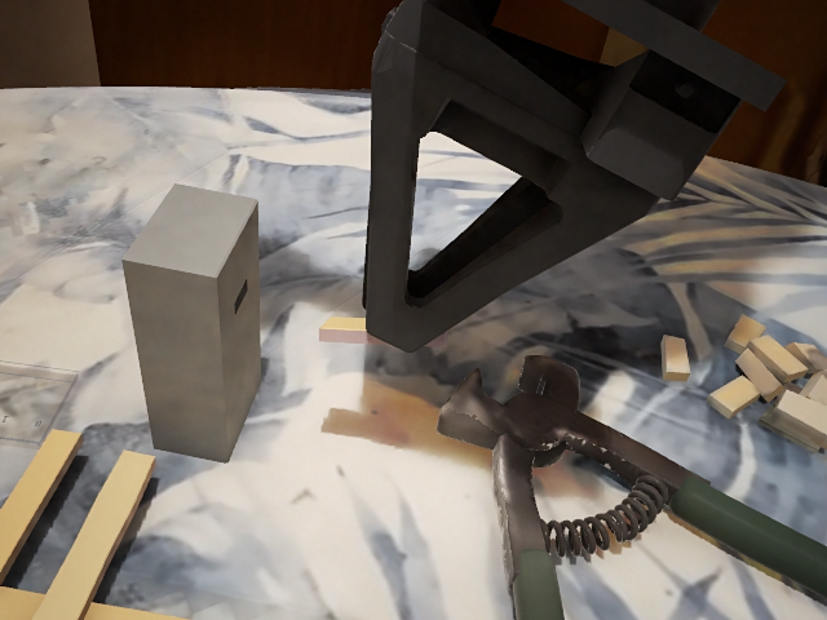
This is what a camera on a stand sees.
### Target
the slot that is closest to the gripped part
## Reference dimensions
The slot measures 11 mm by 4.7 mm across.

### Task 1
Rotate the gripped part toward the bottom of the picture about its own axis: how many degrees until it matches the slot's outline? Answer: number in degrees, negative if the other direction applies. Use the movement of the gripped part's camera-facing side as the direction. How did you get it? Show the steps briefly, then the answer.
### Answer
Across its leading end, its midline runs from [322, 321] to [323, 335]
Matched to the slot, that would run from [322, 323] to [323, 333]
So it's rolled about 24° toward the top of the picture
So: +24
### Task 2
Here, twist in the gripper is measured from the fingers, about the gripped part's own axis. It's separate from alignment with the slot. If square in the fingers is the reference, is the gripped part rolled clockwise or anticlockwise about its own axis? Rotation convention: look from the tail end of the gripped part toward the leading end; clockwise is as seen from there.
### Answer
clockwise
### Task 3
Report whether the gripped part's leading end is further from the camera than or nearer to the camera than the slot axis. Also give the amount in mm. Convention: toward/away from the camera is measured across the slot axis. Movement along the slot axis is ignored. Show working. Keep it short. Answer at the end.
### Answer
Leading end at [322, 328], slot at [241, 296]
Gap along the axis ≈ 22.9 mm
Pushed straight in, it lands at [242, 312]
Its miss has a component of 4.4 px further from the camera
Scale that way ≈ 0.9 px/mm
Offset = 4.4 / 0.9 = 4.9 mm
So: further, 4.9 mm
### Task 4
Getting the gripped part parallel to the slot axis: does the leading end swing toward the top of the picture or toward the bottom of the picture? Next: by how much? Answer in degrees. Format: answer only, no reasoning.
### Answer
up, 8°
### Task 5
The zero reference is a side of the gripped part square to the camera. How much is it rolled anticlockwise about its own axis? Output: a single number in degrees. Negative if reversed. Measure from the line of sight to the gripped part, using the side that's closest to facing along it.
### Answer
+20
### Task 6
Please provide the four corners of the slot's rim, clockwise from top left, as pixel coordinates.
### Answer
[247, 277], [247, 289], [234, 316], [234, 303]
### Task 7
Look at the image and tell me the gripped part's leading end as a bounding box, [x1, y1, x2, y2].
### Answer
[318, 315, 326, 341]
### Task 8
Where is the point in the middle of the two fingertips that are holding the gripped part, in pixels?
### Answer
[386, 329]
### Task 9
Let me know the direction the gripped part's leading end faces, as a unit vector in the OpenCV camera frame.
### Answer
[-0.99, -0.04, 0.10]
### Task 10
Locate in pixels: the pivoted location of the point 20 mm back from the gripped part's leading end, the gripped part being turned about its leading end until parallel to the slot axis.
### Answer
[393, 342]
